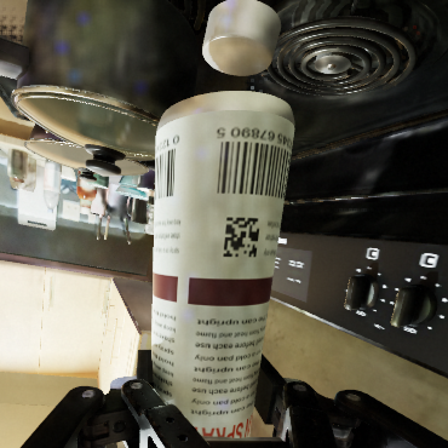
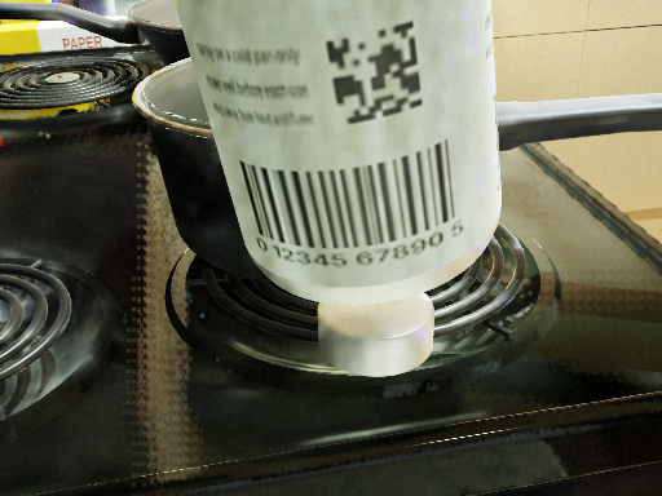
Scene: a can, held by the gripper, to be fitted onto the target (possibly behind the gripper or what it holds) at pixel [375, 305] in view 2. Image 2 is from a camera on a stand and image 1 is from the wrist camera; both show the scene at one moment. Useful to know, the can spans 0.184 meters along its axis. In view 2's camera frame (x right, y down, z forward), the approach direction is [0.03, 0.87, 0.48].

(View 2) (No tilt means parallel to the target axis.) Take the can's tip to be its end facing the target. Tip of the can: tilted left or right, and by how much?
Right by 8°
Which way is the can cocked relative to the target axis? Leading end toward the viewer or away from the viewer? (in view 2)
Away
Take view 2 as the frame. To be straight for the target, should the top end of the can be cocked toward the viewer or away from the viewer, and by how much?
Away from the viewer, 6°
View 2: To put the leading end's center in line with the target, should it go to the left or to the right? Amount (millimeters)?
0.4 mm right
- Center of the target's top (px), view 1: (236, 58)
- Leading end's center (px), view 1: (223, 119)
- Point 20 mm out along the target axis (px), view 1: (221, 122)
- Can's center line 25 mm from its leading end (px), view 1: (217, 190)
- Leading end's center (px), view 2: (373, 230)
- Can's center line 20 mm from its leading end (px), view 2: (359, 146)
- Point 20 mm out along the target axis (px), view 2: (375, 225)
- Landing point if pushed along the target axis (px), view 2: (373, 306)
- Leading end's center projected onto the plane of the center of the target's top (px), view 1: (237, 58)
